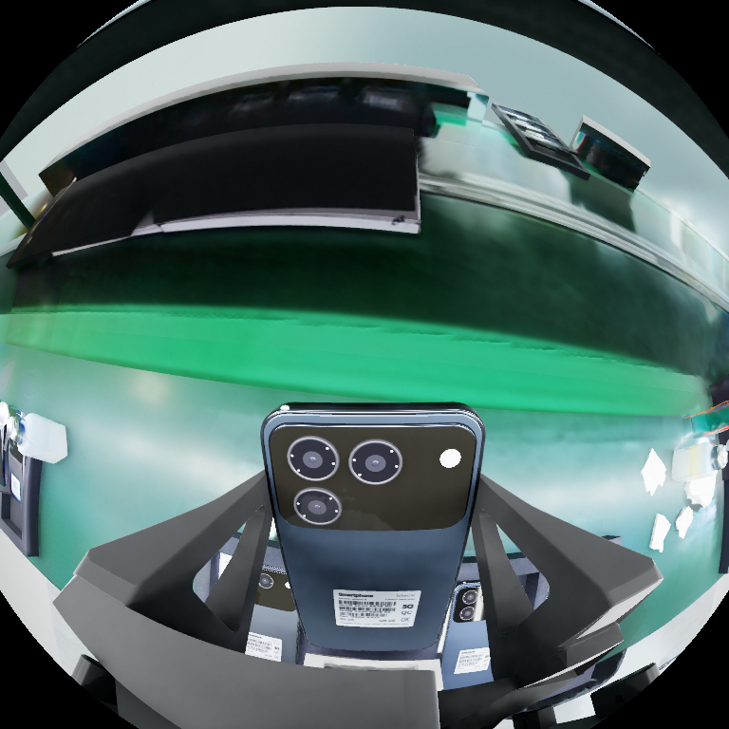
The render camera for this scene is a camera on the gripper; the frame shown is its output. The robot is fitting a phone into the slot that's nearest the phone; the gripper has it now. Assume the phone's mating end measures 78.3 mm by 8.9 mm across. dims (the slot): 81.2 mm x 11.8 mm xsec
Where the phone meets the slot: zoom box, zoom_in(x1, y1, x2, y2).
zoom_in(220, 300, 640, 720)
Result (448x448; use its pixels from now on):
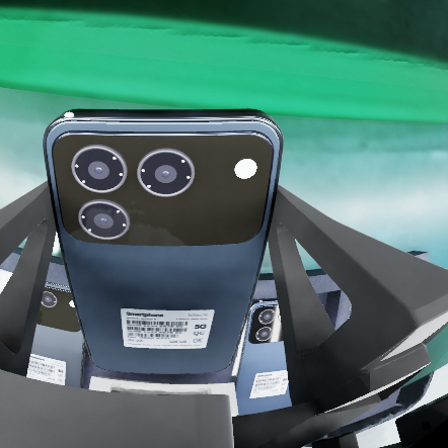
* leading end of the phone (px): (162,369)
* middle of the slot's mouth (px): (161,393)
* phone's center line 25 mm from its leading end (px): (162,351)
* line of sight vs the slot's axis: 21 degrees
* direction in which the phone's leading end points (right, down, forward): [0.02, 0.99, 0.17]
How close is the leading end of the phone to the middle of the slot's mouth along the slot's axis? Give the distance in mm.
Unclear from this far: about 69 to 100 mm. A closer look would settle it.
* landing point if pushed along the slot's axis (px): (149,407)
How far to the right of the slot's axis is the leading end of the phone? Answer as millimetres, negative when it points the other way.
-4.9
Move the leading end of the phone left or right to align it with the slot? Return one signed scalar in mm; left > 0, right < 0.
-4.9
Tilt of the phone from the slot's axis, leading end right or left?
right
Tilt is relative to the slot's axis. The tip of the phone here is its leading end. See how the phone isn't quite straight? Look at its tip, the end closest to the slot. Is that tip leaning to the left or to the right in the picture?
Right
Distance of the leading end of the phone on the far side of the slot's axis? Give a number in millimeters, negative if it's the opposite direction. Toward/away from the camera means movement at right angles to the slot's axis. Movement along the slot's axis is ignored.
-16.4
